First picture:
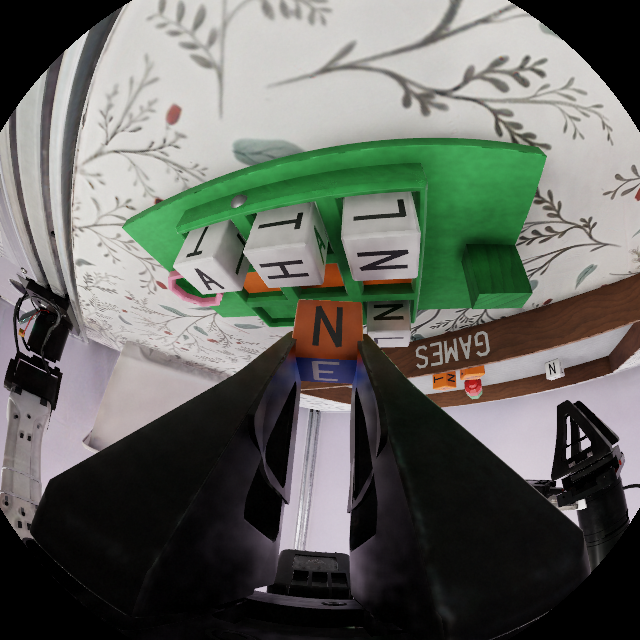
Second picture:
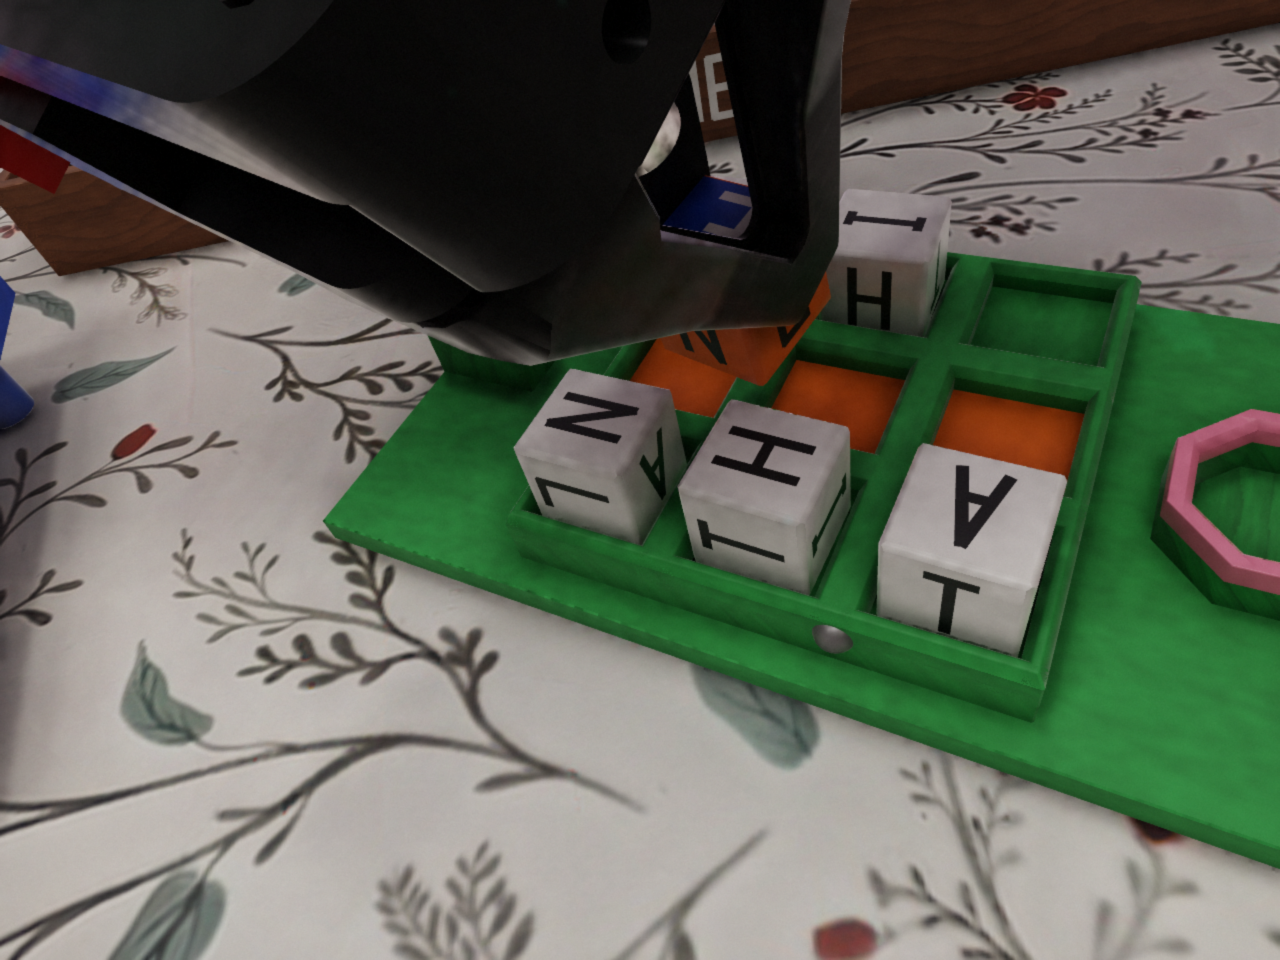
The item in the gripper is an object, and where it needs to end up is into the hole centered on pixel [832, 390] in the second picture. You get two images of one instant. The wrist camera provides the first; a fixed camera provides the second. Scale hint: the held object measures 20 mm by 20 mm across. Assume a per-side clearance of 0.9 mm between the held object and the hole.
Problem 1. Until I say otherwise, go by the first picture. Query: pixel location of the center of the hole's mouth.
(316, 283)
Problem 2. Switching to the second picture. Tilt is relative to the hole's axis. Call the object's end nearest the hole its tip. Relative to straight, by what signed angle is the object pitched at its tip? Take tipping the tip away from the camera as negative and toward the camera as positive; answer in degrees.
-7°
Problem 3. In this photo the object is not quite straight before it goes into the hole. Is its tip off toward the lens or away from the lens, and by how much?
Away from the lens, 7°
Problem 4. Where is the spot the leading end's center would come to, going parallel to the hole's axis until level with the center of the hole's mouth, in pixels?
(758, 418)
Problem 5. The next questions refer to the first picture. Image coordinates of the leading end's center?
(329, 317)
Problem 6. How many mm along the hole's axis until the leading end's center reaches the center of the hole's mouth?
21.5 mm
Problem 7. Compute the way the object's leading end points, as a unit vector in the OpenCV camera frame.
[0.07, -0.82, 0.57]
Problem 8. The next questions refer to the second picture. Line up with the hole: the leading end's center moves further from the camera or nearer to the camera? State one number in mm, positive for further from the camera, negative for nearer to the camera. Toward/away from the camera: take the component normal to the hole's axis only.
5.2
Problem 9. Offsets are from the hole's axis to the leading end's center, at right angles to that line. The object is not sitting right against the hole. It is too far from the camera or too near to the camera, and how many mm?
Too near to the camera, by 5.2 mm.
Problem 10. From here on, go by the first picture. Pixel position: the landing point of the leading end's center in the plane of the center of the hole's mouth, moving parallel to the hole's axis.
(334, 267)
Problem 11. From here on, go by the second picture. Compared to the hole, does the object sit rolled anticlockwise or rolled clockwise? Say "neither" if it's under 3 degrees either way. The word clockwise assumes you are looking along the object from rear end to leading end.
Clockwise
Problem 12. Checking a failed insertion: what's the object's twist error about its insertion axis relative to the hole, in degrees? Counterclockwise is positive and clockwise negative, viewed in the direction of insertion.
-13°
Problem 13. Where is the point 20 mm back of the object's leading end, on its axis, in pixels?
(717, 229)
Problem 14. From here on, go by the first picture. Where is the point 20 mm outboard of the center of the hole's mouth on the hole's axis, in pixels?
(310, 326)
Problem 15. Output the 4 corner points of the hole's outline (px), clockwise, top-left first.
(280, 269), (337, 263), (348, 296), (299, 298)
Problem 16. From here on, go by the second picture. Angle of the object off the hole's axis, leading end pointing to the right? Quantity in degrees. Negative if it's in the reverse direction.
7
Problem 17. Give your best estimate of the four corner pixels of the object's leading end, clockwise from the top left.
(731, 265), (835, 297), (764, 391), (662, 351)
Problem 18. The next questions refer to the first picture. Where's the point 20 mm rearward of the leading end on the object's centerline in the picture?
(326, 371)
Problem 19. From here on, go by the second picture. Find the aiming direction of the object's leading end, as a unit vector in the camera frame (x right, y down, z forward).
[0.30, 0.53, 0.79]
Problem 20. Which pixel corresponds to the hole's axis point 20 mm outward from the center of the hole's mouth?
(829, 302)
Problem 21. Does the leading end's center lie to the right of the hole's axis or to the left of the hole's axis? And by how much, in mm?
Left, 13.1 mm
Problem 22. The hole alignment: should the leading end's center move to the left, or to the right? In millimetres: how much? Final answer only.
Right, 13.1 mm
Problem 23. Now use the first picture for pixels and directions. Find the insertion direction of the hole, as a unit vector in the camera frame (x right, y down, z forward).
[0.10, -0.90, 0.43]
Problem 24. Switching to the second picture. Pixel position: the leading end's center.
(747, 324)
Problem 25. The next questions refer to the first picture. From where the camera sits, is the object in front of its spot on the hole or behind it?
in front
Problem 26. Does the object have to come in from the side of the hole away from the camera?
No
